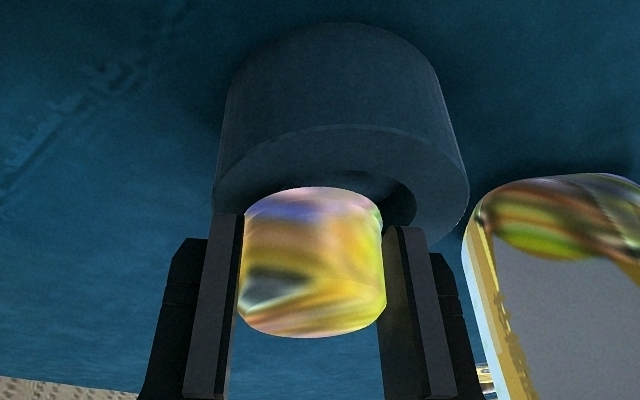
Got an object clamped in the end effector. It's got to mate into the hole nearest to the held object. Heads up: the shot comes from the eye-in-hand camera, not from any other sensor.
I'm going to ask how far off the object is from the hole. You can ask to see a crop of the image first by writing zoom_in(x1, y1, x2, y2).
zoom_in(160, 30, 530, 400)
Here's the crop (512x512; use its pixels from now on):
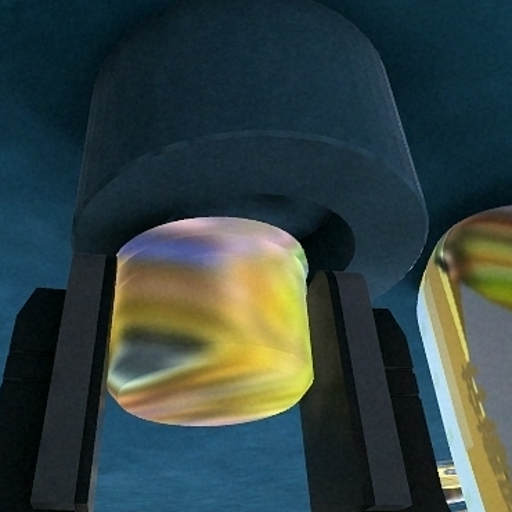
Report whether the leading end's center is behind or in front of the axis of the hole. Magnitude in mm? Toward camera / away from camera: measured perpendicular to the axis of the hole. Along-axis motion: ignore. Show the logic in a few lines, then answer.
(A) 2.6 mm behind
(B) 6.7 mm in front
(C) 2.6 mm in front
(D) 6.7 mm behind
Leading end at [209, 270], hole at [249, 259]
Gap along the axis ≈ 3.8 mm
Pushed straight in, it lands at [209, 253]
Its miss has a component of 7.5 px toward the viewer
Scale that way ≈ 2.93 px/mm
Offset = 7.5 / 2.93 = 2.6 mm
So: C
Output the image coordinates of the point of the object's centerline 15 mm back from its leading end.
[211, 347]
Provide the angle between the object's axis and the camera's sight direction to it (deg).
59
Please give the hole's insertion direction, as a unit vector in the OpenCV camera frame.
[-0.03, -0.81, 0.58]
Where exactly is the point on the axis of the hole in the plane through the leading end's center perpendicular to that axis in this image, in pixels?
[250, 276]
